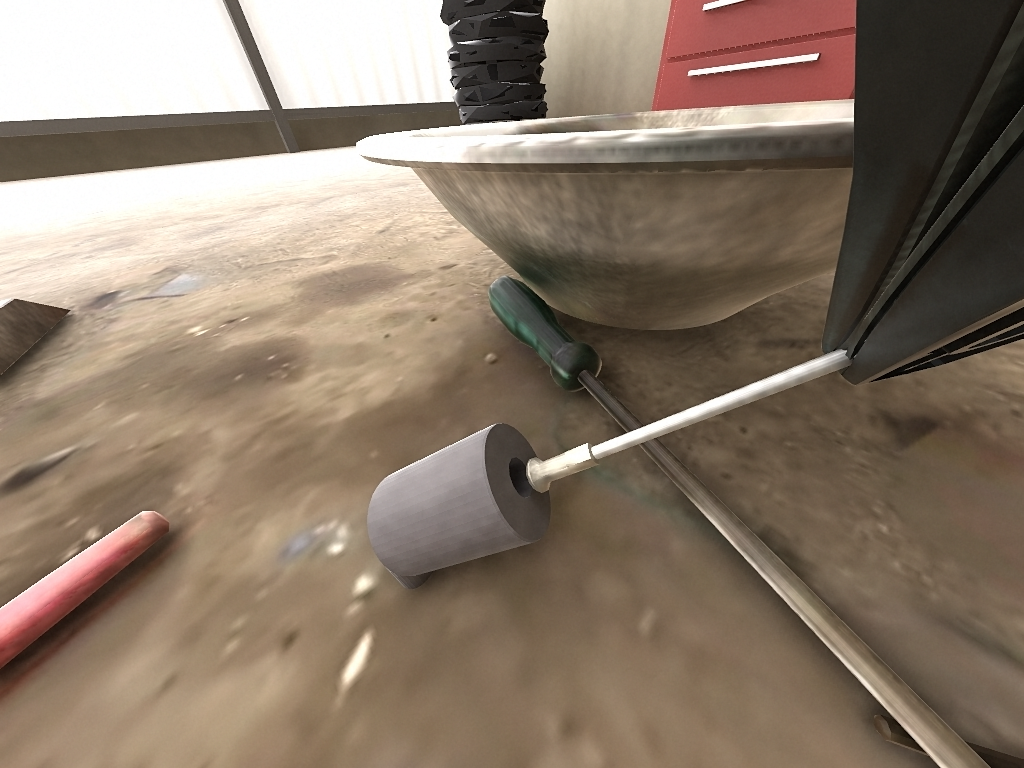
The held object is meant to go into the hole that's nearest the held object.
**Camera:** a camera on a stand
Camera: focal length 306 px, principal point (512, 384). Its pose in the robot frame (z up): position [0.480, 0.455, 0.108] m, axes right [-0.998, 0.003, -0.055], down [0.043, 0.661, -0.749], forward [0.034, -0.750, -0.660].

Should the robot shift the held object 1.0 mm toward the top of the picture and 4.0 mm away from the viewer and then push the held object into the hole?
Not yet. That move goes the wrong way. Swing the held object's back end 6 deg away from the viewer, pivoting on its leading end. Move the held object 1.0 mm toward the top of the picture and 4.0 mm toward the viewer. Then push it straight in.

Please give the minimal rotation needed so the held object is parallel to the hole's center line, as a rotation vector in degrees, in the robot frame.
[2, -5, 3]

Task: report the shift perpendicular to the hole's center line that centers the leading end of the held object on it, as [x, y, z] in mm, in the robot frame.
[2.0, 1.5, 3.2]

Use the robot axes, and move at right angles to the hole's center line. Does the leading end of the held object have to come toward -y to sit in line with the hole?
No
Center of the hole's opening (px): (520, 477)
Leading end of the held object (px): (532, 476)
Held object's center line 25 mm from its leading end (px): (619, 443)
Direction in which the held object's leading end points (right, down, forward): [-0.76, 0.45, 0.47]
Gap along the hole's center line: 1.3 mm
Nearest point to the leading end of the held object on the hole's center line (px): (525, 475)
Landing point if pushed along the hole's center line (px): (528, 478)
